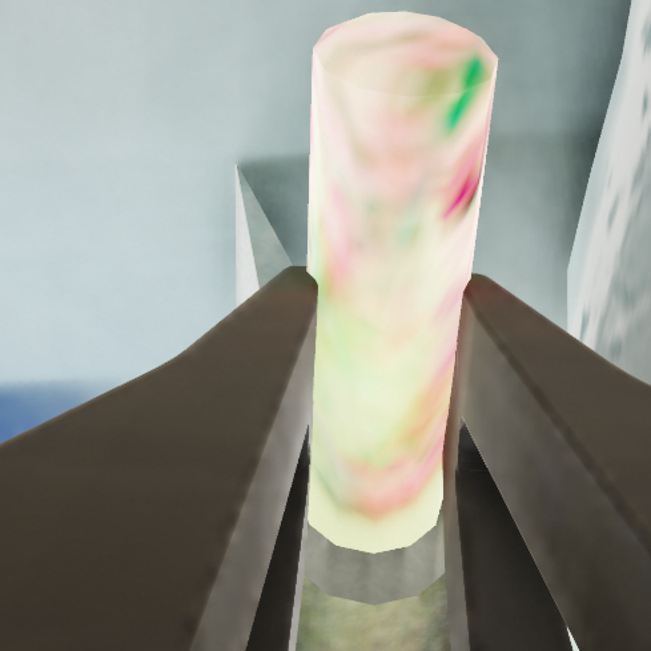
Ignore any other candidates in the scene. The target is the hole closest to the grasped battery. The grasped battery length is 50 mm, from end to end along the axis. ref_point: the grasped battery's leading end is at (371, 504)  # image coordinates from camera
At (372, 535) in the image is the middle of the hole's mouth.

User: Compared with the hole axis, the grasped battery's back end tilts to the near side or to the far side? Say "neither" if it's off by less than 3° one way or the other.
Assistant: neither
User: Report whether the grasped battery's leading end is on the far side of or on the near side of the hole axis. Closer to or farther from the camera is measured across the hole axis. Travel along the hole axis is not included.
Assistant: Far side
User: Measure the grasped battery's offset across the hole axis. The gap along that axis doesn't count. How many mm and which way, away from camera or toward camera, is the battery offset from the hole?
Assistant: 3.0 mm away from the camera.
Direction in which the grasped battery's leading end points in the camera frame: [-0.10, 0.82, 0.57]
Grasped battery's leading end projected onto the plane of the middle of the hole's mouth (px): (371, 512)
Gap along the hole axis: 1.1 mm
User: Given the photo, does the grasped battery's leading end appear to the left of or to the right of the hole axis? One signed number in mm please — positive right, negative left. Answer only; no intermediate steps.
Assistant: -0.3
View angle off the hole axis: 41°
